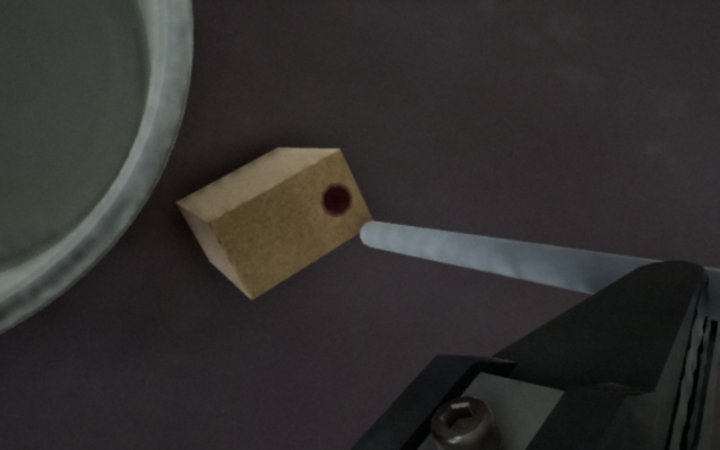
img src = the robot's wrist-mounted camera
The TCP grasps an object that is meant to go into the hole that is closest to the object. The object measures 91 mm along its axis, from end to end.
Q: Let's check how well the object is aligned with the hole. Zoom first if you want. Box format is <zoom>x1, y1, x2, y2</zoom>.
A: <zoom>270, 150, 450, 330</zoom>
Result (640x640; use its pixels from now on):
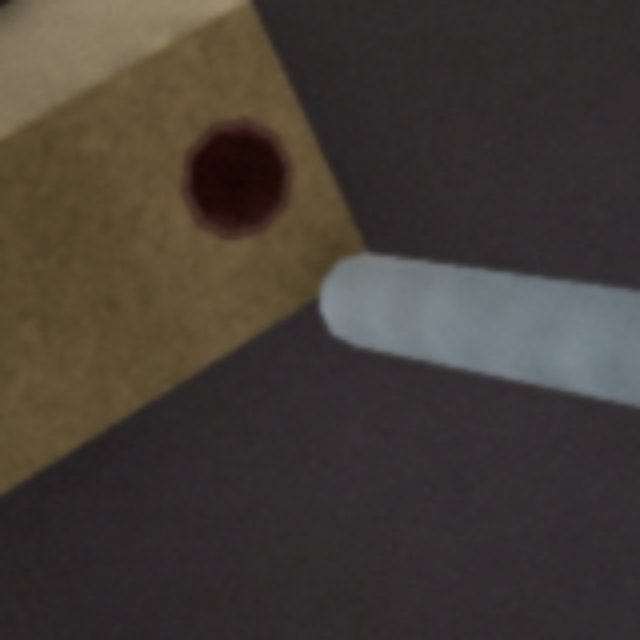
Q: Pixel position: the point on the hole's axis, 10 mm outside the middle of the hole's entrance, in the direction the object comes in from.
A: (299, 192)
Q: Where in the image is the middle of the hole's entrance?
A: (237, 179)
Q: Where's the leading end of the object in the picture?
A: (354, 298)
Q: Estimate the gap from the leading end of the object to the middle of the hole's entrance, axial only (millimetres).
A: 0.9 mm
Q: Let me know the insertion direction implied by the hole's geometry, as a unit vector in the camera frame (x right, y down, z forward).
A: [-0.43, -0.12, 0.90]
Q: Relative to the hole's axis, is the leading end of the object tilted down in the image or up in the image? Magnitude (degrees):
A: Down, 4 degrees
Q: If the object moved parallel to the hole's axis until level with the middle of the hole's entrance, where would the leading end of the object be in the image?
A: (348, 296)
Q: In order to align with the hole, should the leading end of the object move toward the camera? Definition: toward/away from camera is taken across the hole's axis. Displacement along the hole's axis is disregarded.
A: Yes
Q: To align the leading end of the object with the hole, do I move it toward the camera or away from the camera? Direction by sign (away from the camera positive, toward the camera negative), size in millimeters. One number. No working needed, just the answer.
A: -10.4
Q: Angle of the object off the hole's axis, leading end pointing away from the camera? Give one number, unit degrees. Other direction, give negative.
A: -4
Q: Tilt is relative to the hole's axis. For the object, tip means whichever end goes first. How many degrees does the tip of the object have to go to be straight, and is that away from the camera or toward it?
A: 4°, away from the camera
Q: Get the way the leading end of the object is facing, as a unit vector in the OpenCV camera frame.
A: [-0.51, -0.08, 0.86]
